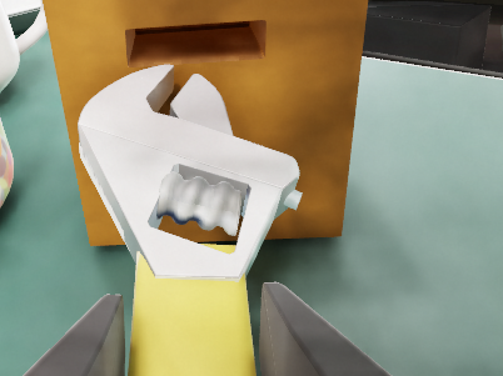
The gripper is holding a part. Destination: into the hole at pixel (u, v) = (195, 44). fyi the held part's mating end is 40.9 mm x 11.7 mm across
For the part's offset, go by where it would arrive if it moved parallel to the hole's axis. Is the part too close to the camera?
No.

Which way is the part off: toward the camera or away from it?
Away from the camera, 8 mm.

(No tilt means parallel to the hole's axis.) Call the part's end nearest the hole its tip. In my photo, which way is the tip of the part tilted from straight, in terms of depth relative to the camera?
Toward the camera

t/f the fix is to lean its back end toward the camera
true

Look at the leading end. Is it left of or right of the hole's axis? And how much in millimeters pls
Left, 10 mm

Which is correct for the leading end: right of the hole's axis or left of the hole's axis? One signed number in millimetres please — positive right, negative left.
-10

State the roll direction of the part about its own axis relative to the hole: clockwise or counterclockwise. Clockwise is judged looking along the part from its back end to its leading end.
Clockwise

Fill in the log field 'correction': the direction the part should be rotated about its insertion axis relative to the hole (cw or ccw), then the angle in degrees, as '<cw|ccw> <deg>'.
ccw 6

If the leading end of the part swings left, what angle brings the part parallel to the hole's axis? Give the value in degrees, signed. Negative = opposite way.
1

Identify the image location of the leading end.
(163, 76)

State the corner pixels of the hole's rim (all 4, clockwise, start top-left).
(123, 29), (266, 19), (265, 58), (128, 67)

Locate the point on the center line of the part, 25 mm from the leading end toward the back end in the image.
(161, 137)

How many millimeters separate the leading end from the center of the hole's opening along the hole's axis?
5 mm

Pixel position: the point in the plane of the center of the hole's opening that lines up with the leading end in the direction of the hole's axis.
(163, 70)

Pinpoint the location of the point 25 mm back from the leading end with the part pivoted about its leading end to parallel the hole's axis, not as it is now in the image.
(161, 119)

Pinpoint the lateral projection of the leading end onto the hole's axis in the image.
(195, 50)

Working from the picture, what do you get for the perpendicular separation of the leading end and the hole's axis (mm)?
13 mm
